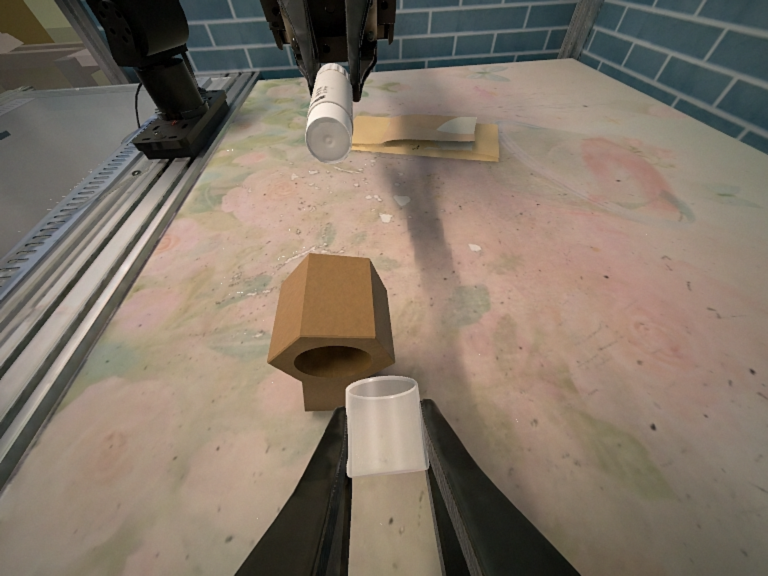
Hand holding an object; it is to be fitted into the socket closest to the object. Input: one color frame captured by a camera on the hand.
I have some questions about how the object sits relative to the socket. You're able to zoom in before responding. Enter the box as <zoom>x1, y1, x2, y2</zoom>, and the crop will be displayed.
<zoom>260, 300, 520, 560</zoom>
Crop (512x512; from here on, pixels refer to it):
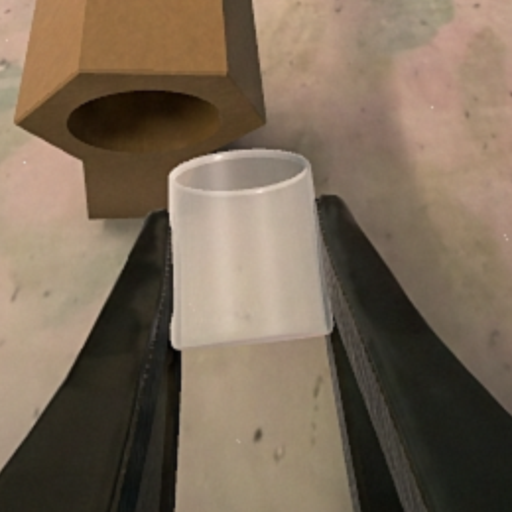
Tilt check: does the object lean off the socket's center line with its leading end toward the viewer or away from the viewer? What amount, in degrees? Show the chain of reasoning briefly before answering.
Leading end at (239, 172)
20 mm back along its center line: (250, 301)
If it were straight, that would be at (250, 300)
The difference has a component of 0.7 px away from the viewer
At about 1.02 px/mm, that's 0.7 / 1.02 = 0.7 mm
Its rear end leans asin(0.7 / 20) = 2° that way, so its leading end points toward the viewer
Answer: 2° toward
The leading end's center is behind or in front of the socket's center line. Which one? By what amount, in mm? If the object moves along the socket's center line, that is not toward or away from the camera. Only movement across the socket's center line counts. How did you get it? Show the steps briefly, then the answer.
Leading end at (239, 172), socket at (146, 124)
Gap along the axis ≈ 13.2 mm
Pushed straight in, it lands at (234, 104)
Its miss has a component of 15.5 px toward the viewer
Scale that way ≈ 2.08 px/mm
Offset = 15.5 / 2.08 = 7.5 mm
Answer: 7.5 mm in front
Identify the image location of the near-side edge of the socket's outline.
(140, 90)
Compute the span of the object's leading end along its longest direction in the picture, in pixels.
141
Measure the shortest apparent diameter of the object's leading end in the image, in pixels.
41
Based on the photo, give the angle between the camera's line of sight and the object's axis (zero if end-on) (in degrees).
74
